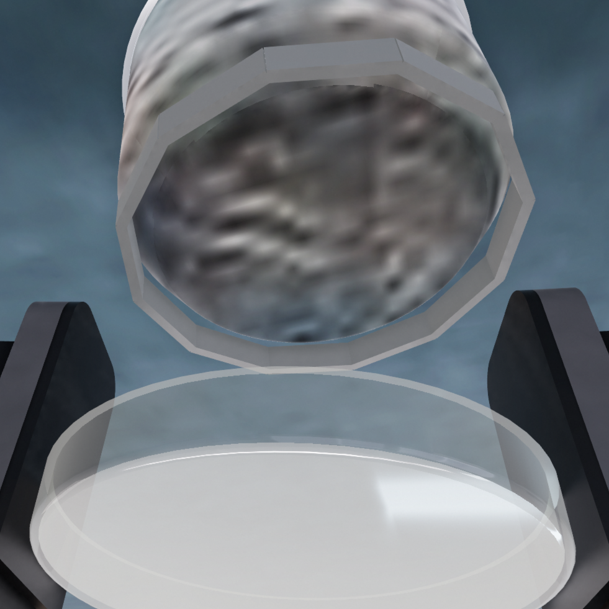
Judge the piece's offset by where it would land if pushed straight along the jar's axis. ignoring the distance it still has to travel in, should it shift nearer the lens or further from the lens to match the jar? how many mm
nearer the lens, 13.8 mm

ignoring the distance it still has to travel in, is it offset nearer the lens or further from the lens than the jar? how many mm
further from the lens, 13.8 mm

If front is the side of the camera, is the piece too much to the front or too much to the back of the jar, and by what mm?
Too much to the back, 13.8 mm.

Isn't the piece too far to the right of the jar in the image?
No

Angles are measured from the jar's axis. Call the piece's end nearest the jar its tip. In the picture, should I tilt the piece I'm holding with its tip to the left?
Yes

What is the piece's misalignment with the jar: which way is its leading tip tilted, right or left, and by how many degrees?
Right, 5 degrees

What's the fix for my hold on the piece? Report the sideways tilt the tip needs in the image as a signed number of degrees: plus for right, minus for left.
-5°
